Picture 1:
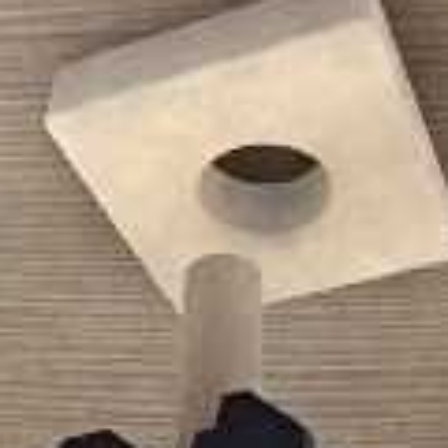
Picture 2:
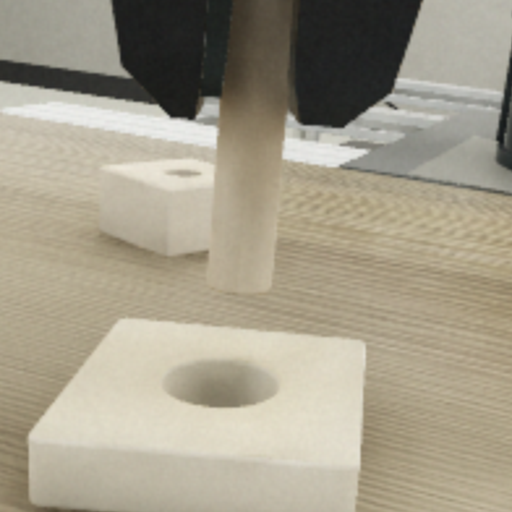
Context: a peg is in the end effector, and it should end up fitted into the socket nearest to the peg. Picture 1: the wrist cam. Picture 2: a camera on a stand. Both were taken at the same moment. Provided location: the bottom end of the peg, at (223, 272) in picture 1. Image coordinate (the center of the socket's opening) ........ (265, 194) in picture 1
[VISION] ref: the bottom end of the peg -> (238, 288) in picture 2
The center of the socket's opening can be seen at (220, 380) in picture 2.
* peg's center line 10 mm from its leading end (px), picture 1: (221, 346)
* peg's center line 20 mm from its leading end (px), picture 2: (250, 144)
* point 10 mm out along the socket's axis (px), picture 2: (224, 318)
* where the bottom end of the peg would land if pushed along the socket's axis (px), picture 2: (232, 399)
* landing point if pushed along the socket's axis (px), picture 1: (227, 167)
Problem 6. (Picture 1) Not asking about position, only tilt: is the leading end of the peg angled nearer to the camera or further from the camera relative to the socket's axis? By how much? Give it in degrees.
nearer, 4°
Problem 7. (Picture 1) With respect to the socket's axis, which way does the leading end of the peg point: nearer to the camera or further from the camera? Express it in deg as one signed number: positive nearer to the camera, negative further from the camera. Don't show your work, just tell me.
4
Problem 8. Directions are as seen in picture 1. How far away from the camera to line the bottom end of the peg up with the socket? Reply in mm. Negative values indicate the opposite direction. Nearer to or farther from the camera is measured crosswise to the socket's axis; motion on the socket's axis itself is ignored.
5
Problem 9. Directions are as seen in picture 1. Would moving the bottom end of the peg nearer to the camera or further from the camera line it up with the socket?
further
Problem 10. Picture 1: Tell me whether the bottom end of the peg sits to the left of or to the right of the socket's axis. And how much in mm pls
left, 5 mm
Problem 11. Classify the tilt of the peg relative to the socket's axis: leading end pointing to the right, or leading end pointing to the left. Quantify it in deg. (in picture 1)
left, 1°
